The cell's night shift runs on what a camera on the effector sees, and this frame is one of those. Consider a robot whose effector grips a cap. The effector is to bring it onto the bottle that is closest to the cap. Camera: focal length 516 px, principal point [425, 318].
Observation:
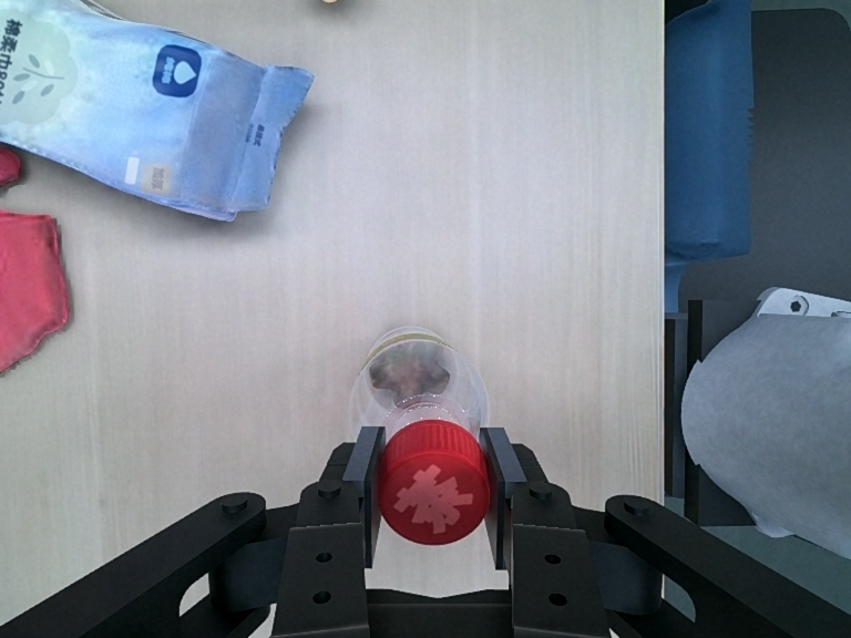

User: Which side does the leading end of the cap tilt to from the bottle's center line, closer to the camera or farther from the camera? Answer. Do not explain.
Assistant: Closer

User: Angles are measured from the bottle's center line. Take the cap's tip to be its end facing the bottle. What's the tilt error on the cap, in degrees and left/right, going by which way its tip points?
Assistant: 6° right

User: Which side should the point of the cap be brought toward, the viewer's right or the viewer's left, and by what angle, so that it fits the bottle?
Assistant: The viewer's left, 6°

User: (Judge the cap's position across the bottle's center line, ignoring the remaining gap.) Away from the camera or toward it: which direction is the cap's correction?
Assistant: Away from the camera.

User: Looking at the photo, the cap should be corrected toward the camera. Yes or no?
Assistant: No

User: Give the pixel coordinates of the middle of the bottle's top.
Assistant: [429, 456]

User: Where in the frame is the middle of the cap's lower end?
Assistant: [432, 466]

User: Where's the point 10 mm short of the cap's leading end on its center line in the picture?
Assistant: [433, 486]

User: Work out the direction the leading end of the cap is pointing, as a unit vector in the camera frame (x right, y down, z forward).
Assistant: [0.00, -0.27, 0.96]

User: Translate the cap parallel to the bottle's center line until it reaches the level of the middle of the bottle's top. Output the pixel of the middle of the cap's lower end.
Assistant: [430, 454]
